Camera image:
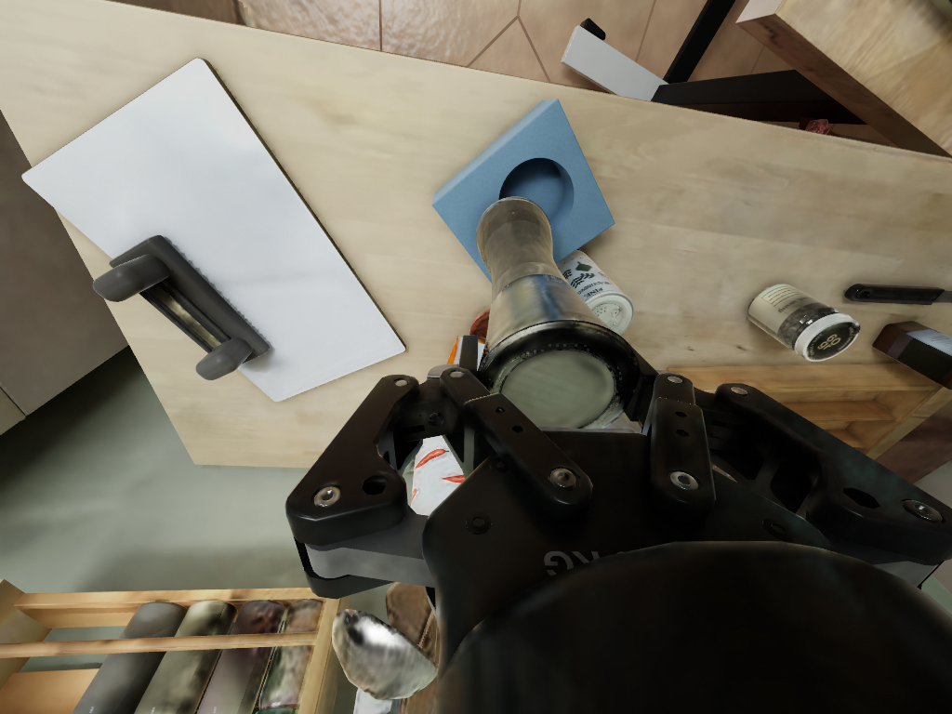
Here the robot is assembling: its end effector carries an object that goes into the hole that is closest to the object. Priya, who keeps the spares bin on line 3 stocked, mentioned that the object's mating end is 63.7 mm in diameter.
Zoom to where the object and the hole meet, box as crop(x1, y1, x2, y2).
crop(330, 40, 760, 470)
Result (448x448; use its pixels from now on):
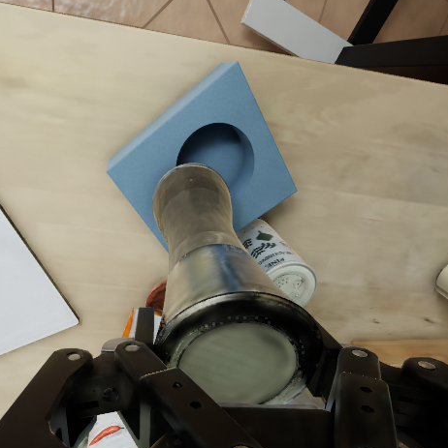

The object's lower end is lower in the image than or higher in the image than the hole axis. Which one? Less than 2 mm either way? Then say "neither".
lower

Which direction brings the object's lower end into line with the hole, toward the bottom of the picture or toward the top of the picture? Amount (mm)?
24.1 mm up

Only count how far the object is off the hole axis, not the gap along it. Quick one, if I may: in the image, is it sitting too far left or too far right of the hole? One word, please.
left

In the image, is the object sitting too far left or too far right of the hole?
Left

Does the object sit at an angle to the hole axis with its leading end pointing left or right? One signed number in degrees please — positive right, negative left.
4

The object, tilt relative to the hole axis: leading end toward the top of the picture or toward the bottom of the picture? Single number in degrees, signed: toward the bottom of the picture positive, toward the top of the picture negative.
-1

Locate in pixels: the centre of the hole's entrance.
(215, 168)

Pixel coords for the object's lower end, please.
(191, 205)

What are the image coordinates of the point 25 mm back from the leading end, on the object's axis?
(193, 216)

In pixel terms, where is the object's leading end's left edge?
(151, 205)

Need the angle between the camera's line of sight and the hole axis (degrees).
17

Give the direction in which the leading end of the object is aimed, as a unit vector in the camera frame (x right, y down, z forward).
[0.01, -0.60, 0.80]

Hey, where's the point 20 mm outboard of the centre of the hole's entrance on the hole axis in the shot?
(220, 174)

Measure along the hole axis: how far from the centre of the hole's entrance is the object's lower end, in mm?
Can't tell exactly from this far: roughly 5 to 38 mm. A closer look would help.

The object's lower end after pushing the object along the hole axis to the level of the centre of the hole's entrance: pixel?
(188, 199)
